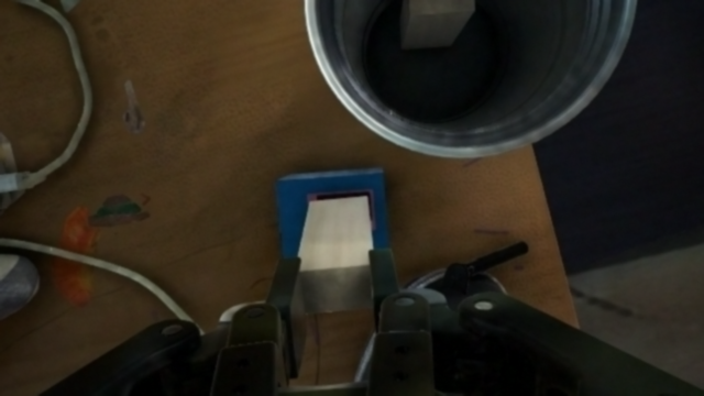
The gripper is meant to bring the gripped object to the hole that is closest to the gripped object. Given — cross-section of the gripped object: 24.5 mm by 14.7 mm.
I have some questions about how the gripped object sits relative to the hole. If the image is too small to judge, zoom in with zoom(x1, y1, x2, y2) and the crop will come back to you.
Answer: zoom(250, 150, 410, 310)
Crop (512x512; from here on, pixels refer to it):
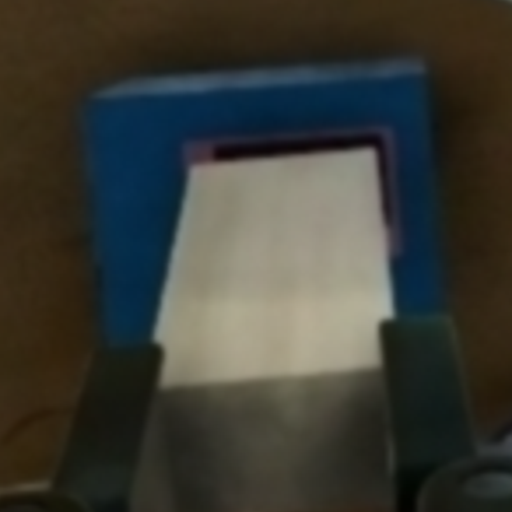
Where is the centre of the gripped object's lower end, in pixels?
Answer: (288, 208)
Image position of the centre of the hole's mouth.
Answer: (292, 199)
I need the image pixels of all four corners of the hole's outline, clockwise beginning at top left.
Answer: (192, 147), (382, 133), (391, 251), (202, 264)
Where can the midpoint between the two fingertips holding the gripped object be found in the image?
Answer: (281, 426)
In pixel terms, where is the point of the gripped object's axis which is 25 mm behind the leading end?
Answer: (286, 271)
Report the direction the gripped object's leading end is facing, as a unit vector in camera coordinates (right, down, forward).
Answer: [0.00, -0.28, 0.96]
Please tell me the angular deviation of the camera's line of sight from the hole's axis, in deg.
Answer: 7.6°
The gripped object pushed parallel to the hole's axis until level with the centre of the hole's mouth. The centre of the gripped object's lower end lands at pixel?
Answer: (292, 200)
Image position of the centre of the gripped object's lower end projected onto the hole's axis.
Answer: (288, 207)
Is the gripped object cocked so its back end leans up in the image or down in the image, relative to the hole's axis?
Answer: down
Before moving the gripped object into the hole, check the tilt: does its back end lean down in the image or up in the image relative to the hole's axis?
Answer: down
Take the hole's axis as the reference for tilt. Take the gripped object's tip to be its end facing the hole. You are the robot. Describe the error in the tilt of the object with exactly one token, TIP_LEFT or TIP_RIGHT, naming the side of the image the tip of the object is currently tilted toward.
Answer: TIP_LEFT
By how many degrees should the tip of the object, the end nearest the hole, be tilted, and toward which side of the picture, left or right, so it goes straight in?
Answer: 2.4° to the right
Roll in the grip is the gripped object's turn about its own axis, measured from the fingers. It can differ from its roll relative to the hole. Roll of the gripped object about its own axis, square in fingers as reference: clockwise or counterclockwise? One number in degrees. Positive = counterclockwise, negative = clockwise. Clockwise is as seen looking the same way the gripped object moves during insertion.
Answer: 0.7
